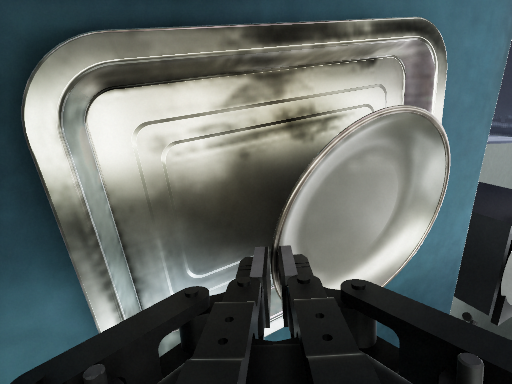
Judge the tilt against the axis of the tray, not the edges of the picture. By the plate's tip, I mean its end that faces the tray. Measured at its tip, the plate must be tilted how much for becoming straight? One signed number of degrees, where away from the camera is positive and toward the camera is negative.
+5°
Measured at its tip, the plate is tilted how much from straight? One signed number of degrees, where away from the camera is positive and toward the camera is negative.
-5°
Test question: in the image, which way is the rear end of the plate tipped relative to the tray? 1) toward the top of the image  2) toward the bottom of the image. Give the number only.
2
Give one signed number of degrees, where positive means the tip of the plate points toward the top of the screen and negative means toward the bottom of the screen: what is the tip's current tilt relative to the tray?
7
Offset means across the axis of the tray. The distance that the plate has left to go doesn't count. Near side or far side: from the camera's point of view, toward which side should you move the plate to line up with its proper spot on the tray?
Near side
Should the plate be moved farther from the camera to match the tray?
No
